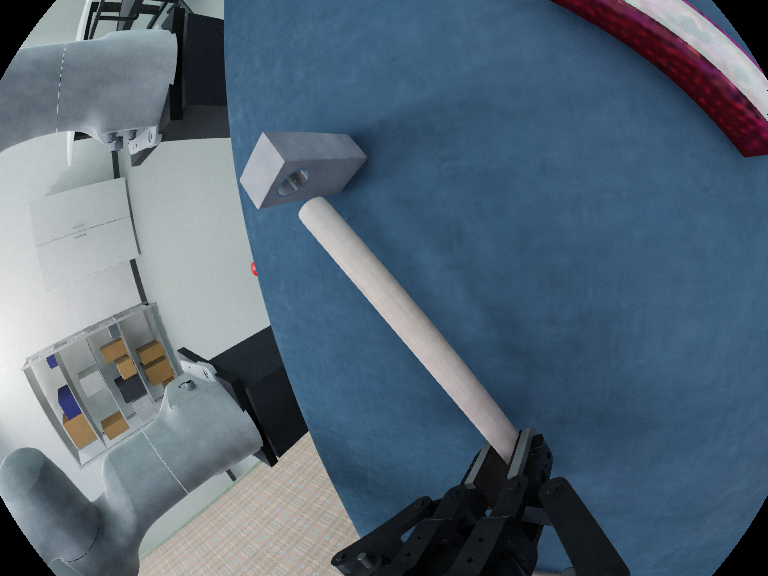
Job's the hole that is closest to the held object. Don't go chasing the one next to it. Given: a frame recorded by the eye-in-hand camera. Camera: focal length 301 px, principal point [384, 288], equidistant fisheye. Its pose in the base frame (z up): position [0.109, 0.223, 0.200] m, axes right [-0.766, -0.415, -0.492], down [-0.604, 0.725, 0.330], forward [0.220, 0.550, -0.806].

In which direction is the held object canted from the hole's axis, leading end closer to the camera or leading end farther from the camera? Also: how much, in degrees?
Closer, 3°
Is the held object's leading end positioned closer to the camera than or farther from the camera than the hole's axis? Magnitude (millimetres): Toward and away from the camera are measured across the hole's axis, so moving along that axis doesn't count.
Closer, 2 mm
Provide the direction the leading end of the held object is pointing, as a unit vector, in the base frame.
[0.95, -0.31, 0.07]
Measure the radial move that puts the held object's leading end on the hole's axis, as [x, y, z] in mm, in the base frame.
[0.3, 1.0, -1.8]
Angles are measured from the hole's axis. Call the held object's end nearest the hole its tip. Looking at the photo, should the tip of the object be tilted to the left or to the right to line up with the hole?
To the right.
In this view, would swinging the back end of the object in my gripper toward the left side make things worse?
No
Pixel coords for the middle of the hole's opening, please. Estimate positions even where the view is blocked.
[293, 182]
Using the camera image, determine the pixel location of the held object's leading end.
[309, 205]
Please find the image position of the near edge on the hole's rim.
[288, 175]
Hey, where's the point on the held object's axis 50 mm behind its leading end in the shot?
[378, 290]
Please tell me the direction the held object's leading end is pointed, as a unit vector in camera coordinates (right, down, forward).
[-0.64, -0.77, -0.02]
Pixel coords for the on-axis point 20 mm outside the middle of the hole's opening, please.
[316, 213]
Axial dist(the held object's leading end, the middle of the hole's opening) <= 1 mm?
No
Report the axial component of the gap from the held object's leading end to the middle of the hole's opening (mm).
16 mm
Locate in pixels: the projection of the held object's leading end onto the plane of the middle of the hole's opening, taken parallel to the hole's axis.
[292, 181]
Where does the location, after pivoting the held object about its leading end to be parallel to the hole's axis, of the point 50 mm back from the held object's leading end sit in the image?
[374, 293]
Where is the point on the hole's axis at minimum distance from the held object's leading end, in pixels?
[310, 206]
